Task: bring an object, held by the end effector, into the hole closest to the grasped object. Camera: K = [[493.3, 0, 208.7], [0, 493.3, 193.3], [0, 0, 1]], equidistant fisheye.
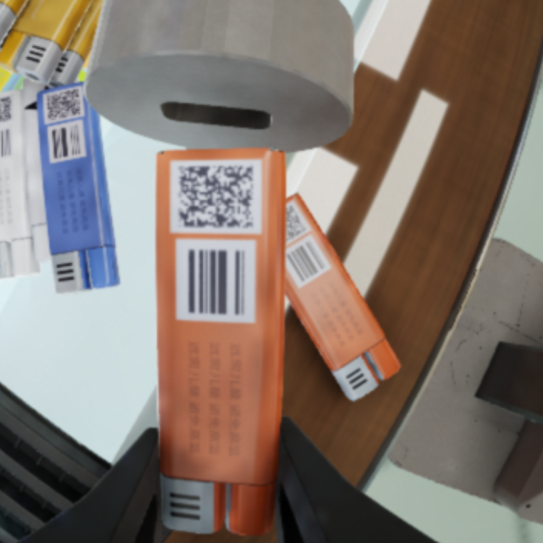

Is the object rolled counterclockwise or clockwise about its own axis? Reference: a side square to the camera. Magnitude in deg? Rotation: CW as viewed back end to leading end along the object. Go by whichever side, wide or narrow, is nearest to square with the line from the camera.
9.7 deg counterclockwise
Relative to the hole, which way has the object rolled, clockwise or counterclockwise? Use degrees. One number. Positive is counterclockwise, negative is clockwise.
8.2
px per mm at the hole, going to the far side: 1.4
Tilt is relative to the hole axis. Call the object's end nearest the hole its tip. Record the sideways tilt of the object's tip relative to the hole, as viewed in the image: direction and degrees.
Left, 6.9°
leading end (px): (221, 152)
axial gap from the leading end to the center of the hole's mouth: 13.7 mm
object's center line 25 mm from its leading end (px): (220, 279)
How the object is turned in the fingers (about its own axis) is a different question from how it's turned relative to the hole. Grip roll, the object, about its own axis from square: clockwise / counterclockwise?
counterclockwise
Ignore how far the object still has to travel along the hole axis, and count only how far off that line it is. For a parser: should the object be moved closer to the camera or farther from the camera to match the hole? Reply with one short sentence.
It should be moved farther from the camera.
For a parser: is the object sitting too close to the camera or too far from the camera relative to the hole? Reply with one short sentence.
It is too close to the camera.
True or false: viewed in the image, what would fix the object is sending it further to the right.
False
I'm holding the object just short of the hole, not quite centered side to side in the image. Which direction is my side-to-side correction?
Leftward.
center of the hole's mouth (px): (216, 116)
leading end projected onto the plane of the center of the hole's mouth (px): (228, 87)
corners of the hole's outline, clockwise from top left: (158, 100), (273, 111), (269, 130), (165, 120)
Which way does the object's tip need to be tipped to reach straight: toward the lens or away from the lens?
Away from the lens, by 9.4°.
